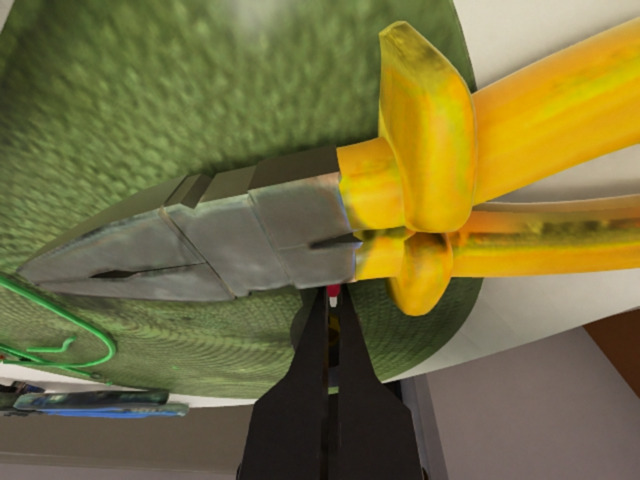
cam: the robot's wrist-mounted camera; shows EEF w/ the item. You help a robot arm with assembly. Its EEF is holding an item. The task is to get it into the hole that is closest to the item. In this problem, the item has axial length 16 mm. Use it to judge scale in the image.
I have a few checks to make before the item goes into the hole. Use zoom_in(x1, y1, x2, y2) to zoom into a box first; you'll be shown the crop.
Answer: zoom_in(270, 270, 390, 390)
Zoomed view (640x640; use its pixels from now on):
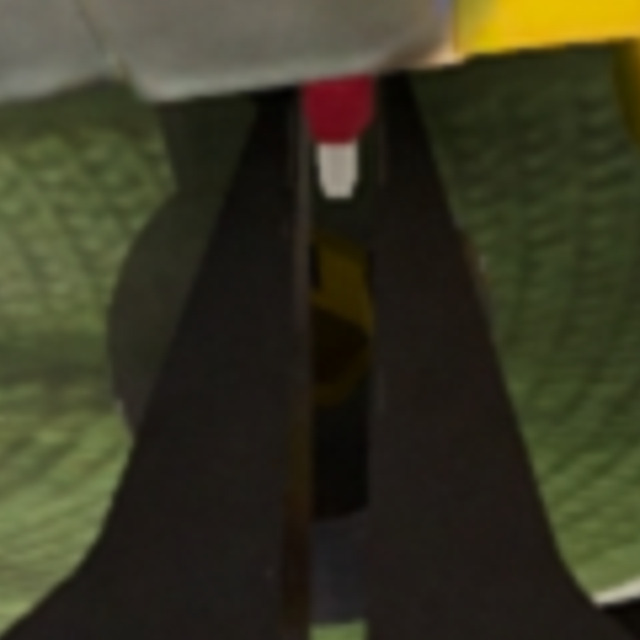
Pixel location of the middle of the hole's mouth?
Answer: [298, 311]
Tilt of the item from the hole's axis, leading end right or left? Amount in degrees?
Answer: 1° left
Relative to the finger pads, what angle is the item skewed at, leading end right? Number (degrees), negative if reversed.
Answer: -2
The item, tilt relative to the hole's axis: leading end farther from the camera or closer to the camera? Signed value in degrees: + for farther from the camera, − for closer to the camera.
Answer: 4
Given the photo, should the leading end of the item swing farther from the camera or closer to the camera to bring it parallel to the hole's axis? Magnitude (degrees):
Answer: 4° closer
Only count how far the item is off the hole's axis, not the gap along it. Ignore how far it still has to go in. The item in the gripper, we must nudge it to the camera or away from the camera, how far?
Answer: To the camera, 6.8 mm.
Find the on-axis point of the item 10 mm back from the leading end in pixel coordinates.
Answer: [333, 109]
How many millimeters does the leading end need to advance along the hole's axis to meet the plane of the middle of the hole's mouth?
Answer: 2.4 mm
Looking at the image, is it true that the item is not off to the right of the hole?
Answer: No
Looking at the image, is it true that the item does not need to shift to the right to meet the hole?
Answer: Yes
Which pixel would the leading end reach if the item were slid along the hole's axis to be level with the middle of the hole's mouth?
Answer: [339, 204]
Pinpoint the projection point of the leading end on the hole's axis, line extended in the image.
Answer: [295, 293]
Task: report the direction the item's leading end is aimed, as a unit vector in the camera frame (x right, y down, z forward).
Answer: [0.06, 0.66, 0.75]
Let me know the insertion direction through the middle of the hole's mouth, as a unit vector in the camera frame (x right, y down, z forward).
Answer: [0.09, 0.71, 0.70]
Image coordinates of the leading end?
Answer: [337, 185]
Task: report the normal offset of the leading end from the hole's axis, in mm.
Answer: 7.6
